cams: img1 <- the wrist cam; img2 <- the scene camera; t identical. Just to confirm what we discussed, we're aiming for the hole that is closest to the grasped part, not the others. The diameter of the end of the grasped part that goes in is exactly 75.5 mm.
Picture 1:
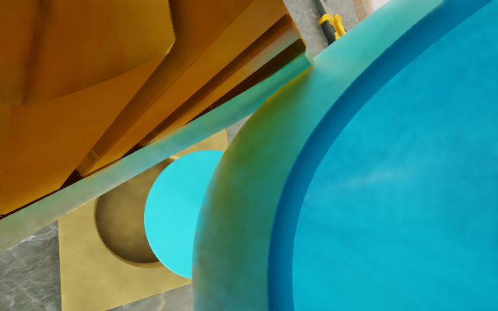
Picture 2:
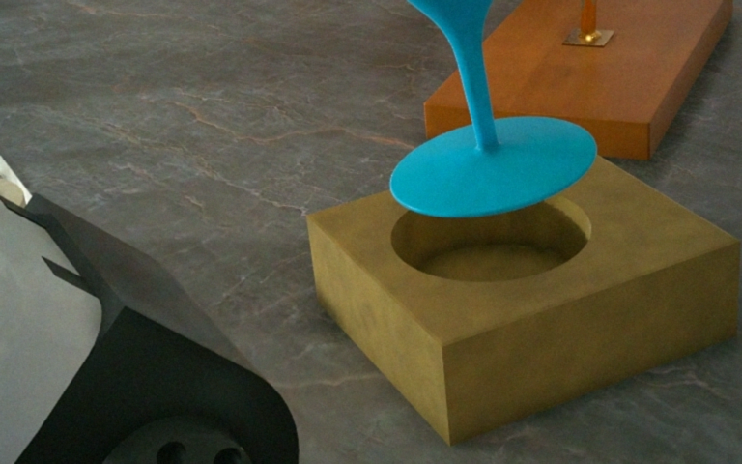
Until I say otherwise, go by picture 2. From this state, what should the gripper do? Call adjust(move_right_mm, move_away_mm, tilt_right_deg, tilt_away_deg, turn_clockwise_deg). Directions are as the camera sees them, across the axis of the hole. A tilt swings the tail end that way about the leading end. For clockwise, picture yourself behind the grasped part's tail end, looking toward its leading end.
adjust(-2.3, 24.5, 8, 0, 0)
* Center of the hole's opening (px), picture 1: (159, 207)
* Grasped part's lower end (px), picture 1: (211, 212)
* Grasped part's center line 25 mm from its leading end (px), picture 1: (226, 215)
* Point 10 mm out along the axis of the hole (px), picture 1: (162, 205)
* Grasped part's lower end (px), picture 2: (492, 166)
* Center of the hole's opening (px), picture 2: (490, 230)
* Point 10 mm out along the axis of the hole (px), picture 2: (488, 208)
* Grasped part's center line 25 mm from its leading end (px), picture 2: (479, 104)
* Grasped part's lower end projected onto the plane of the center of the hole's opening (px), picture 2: (497, 261)
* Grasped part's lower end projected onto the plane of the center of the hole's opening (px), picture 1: (193, 215)
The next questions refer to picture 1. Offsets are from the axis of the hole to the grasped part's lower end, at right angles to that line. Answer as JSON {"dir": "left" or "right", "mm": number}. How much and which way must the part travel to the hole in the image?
{"dir": "left", "mm": 24}
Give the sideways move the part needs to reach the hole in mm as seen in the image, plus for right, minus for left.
-24 mm
